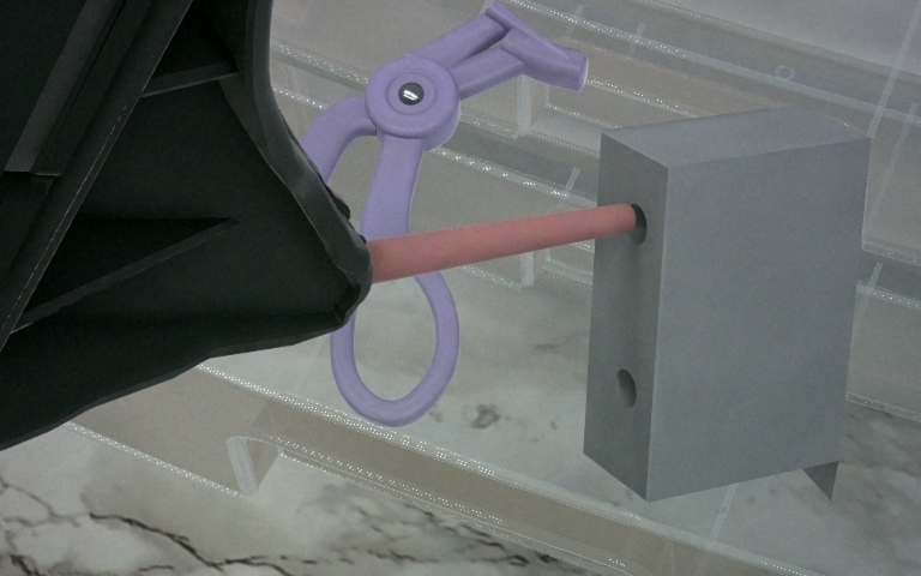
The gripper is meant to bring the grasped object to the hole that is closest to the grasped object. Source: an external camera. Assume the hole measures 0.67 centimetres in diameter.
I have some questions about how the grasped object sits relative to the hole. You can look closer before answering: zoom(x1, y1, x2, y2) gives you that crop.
zoom(440, 110, 710, 380)
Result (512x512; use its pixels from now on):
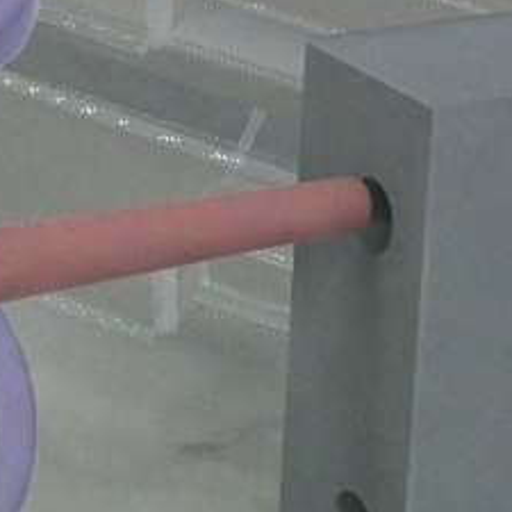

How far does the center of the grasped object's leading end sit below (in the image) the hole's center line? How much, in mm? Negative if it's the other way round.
-1.4

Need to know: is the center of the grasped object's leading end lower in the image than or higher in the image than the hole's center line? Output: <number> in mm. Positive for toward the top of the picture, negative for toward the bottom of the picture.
1.4

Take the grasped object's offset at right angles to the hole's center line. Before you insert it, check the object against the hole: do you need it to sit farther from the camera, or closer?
Farther

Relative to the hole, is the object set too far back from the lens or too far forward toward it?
Too far forward toward the lens, 0.8 mm.

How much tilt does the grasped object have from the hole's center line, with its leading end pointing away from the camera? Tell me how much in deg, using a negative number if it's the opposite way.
3

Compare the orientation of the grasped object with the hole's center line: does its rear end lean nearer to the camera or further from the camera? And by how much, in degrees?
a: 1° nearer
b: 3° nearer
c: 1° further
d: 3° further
b

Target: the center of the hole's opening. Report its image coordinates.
(371, 216)

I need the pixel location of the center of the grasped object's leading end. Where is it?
(360, 201)

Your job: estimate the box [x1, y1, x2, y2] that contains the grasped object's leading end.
[345, 174, 376, 228]

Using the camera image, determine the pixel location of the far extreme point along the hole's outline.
(351, 219)

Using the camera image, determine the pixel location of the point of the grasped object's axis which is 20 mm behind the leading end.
(165, 235)

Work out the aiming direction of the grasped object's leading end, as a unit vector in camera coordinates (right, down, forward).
[0.85, -0.16, 0.50]

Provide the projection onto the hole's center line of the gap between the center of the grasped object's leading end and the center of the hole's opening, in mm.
1.3

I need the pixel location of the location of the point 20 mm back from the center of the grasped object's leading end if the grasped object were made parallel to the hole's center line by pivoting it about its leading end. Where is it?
(158, 232)

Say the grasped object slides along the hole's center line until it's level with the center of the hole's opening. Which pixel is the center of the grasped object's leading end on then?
(374, 199)

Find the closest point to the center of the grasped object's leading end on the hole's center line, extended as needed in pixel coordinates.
(358, 218)
